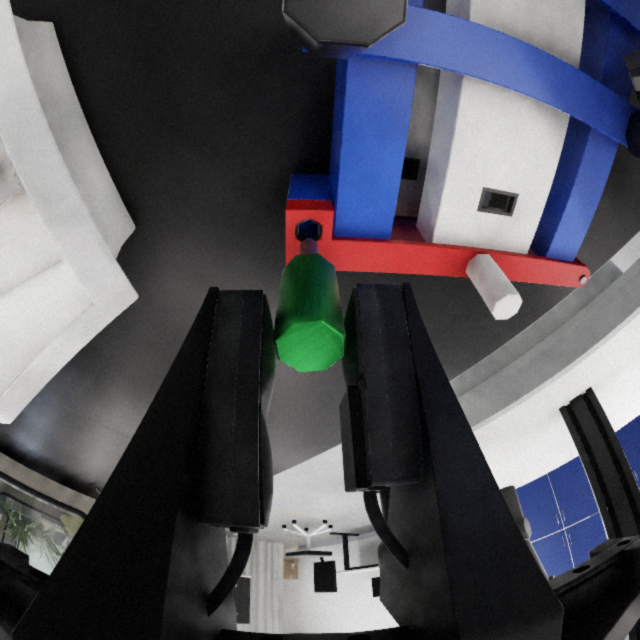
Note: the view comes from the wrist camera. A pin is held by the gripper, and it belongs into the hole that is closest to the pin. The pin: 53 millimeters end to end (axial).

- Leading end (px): (308, 241)
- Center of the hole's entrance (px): (308, 231)
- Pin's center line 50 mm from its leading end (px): (310, 339)
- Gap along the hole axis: 3.1 mm
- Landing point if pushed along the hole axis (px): (308, 237)
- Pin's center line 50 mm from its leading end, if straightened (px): (310, 355)
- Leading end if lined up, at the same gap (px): (308, 235)
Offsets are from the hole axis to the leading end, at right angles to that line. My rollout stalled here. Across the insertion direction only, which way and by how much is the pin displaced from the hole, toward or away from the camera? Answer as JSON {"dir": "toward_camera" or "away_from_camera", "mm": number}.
{"dir": "away_from_camera", "mm": 2.1}
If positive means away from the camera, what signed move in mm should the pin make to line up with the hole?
-2.1 mm
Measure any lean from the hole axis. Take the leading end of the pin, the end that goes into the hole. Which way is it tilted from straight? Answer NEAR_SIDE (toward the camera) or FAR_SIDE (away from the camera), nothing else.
FAR_SIDE
